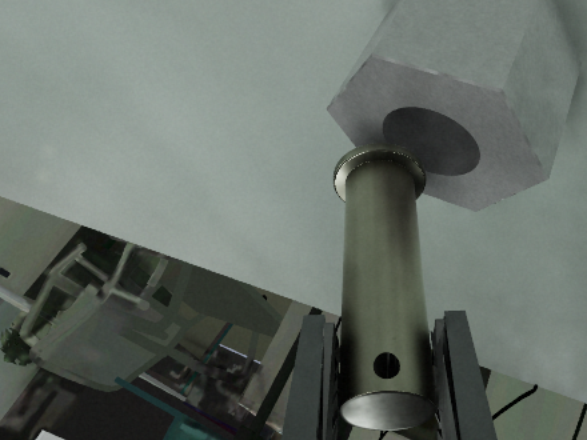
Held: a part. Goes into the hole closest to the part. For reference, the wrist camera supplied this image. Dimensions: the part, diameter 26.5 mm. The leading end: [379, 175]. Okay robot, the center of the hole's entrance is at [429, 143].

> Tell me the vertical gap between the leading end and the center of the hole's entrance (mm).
7.2 mm
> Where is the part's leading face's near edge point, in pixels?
[388, 142]
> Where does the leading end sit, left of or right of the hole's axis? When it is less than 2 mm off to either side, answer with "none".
Left
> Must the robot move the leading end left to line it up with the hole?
No
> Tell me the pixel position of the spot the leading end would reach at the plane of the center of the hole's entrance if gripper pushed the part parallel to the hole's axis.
[389, 156]
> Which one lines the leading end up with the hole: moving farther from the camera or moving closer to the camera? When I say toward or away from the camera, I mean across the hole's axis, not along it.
Closer
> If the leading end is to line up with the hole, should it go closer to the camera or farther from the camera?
Closer
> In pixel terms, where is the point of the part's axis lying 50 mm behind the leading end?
[385, 341]
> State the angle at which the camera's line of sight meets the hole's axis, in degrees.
56°
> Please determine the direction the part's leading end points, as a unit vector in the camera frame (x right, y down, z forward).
[-0.01, -0.66, 0.76]
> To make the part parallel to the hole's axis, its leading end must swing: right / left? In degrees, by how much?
Right, 21°
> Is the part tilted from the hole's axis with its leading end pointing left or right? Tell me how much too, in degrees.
Left, 21°
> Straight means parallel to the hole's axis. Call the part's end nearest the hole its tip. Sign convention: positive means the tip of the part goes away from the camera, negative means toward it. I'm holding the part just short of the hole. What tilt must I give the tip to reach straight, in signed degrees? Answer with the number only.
-18
